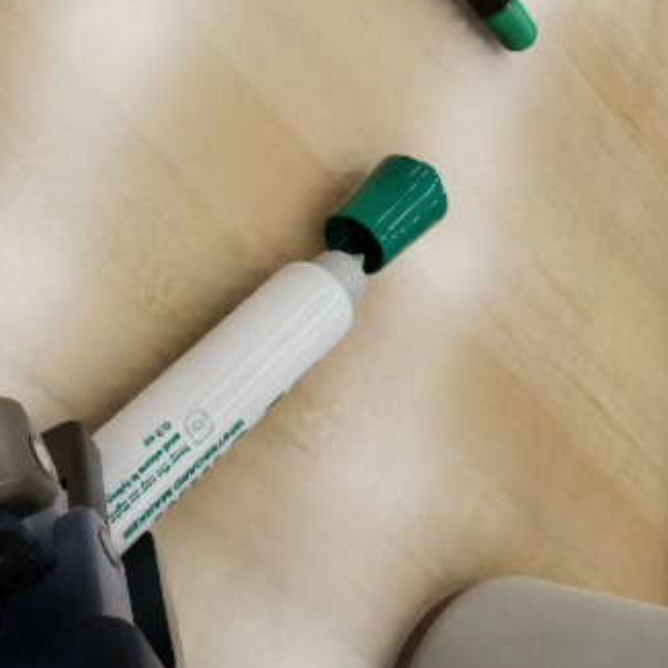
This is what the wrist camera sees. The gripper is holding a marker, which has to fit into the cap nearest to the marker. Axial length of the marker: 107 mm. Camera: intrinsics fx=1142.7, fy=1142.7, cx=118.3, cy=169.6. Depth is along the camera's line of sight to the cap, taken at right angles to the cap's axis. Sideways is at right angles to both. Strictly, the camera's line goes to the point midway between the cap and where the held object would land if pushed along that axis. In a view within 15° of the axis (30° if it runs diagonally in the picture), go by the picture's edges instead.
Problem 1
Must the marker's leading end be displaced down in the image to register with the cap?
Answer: no
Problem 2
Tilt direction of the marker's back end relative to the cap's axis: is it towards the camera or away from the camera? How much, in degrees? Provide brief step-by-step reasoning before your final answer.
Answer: If it were straight, the marker would be seen about 52° from end-on
It's seen about 51° from end-on
Its back end leans 52 - 51 = 1° towards the camera, so its leading end points away from the camera
So: 1° towards
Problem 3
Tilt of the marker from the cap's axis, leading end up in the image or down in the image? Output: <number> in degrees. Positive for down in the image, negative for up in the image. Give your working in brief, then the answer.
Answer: Leading end at (362, 255)
50 mm back along its center line: (205, 401)
If it were straight, that would be at (206, 406)
The difference has a component of 4.2 px up in the image
At about 5.63 px/mm, that's 4.2 / 5.63 = 0.7 mm
Its back end leans asin(0.7 / 50) = 1° that way, so its leading end points down in the image
So: 1
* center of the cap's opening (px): (353, 245)
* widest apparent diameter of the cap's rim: 68 px
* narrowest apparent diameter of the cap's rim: 41 px
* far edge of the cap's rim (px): (338, 259)
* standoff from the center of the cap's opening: 0.3 mm
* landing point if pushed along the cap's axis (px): (363, 254)
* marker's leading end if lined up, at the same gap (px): (352, 246)
